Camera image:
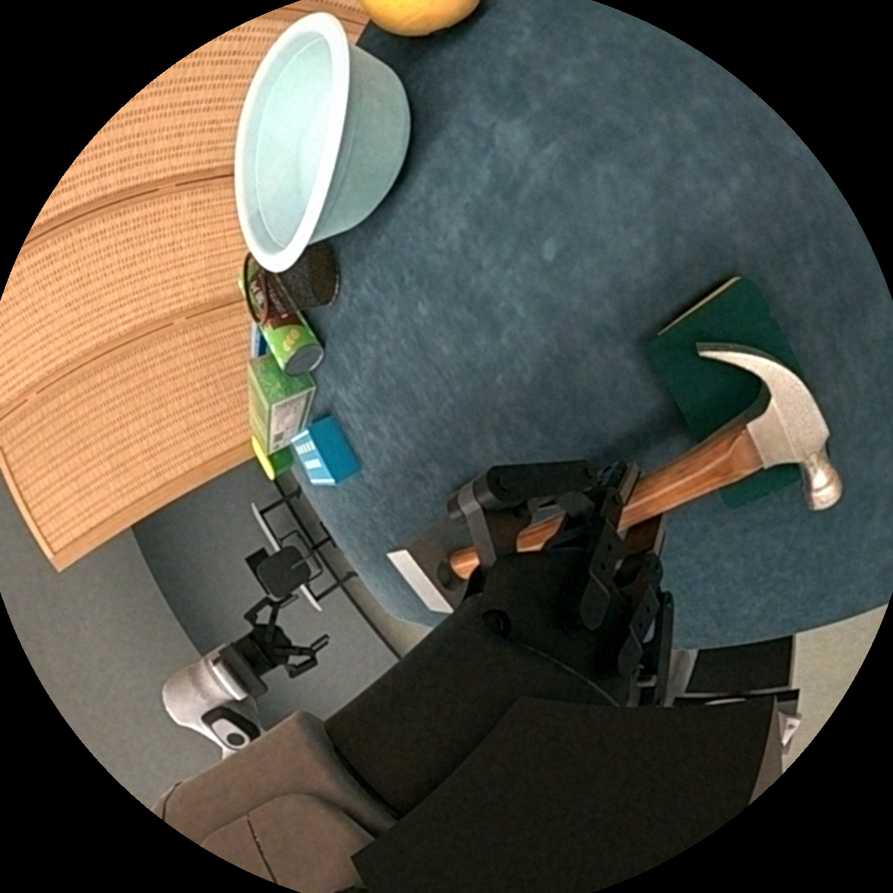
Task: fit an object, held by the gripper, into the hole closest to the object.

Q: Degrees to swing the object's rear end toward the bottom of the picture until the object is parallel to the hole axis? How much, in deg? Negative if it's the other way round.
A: 5
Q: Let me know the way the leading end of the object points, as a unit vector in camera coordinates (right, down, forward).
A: [-0.47, 0.45, 0.76]
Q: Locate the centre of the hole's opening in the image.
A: (450, 575)
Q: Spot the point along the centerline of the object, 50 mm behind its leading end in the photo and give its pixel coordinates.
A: (491, 555)
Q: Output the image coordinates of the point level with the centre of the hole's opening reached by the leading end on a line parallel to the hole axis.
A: (458, 565)
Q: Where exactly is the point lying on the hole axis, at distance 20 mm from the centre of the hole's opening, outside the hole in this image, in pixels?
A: (461, 574)
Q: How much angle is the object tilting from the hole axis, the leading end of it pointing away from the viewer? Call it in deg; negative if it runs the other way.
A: 1
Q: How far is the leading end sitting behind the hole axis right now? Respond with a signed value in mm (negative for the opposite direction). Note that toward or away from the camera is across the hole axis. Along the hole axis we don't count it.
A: 10.8
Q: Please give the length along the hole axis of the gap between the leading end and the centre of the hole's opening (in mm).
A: 3.6 mm
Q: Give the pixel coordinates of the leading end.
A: (460, 565)
